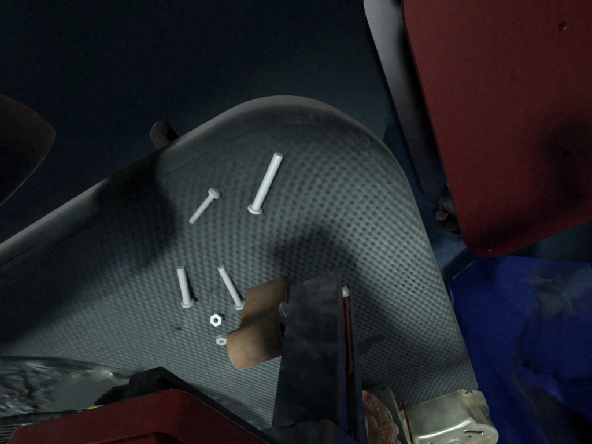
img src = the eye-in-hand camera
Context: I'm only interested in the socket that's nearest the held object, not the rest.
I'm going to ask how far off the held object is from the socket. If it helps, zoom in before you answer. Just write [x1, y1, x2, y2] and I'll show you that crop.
[210, 270, 310, 370]
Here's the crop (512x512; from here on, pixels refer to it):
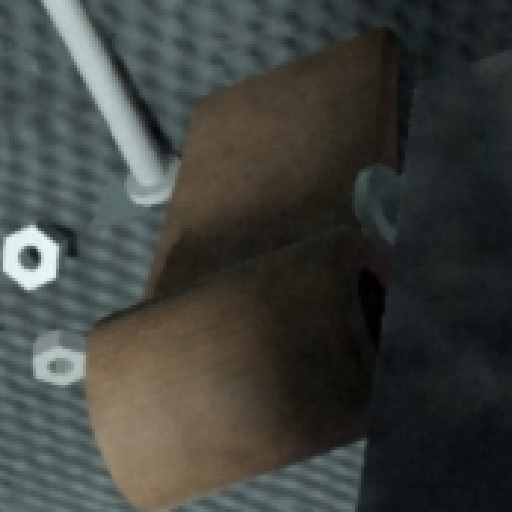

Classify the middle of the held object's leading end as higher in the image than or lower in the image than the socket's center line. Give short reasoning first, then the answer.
Leading end at (367, 212), socket at (381, 320)
Gap along the axis ≈ 2.8 mm
Pushed straight in, it lands at (340, 222)
Its miss has a component of 106.3 px toward the top of the picture
Scale that way ≈ 10.85 px/mm
Offset = 106.3 / 10.85 = 9.8 mm
Final answer: higher

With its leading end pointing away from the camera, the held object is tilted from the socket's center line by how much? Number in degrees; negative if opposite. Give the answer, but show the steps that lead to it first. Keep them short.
If it were straight, the held object would be seen about 74° from end-on
It's seen about 61° from end-on
Its rear end leans 74 - 61 = 13° nearer to the camera, so its leading end points further from the camera
Final answer: +13

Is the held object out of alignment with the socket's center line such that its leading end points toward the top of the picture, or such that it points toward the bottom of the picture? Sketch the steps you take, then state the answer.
Leading end at (367, 212)
10 mm back along its center line: (457, 183)
If it were straight, that would be at (463, 176)
The difference has a component of 6.1 px toward the bottom of the picture
At about 10.96 px/mm, that's 6.1 / 10.96 = 0.6 mm
Its rear end leans asin(0.6 / 10) = 3° that way, so its leading end points toward the top of the picture
Final answer: up

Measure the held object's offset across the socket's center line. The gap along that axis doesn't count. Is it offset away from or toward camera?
Toward

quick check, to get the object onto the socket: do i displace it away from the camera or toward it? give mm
away from the camera, 2.4 mm
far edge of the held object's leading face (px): (386, 207)
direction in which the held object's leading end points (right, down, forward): [-0.86, 0.36, 0.37]
